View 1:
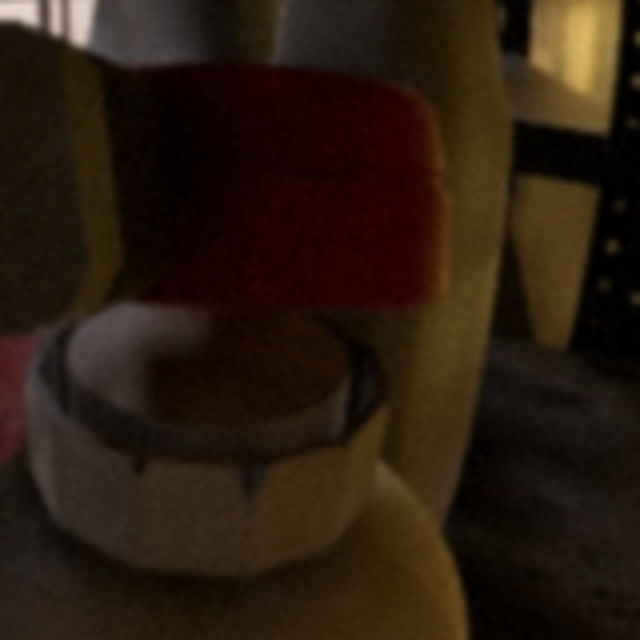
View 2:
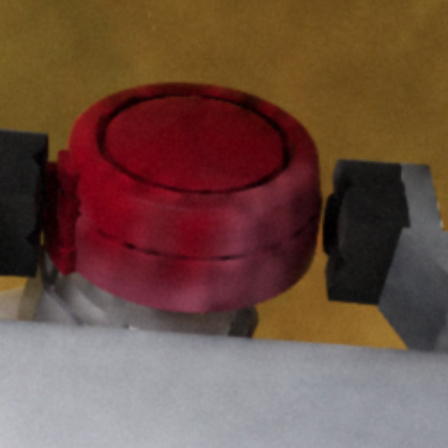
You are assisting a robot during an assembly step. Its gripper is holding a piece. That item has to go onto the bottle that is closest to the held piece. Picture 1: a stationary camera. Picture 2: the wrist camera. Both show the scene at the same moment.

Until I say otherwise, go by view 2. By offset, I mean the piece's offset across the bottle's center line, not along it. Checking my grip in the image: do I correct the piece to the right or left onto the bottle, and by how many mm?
Left, 1 mm

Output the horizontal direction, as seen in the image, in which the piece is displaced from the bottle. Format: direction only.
right

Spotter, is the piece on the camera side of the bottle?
No

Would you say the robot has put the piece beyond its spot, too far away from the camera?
Yes

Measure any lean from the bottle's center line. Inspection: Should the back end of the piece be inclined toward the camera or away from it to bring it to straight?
The back end should be inclined 6.9° away from the camera.

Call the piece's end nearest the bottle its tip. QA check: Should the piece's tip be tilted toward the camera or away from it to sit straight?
The tip should be tilted 6.9° toward the camera.

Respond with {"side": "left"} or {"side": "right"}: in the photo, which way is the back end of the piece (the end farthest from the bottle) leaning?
{"side": "left"}
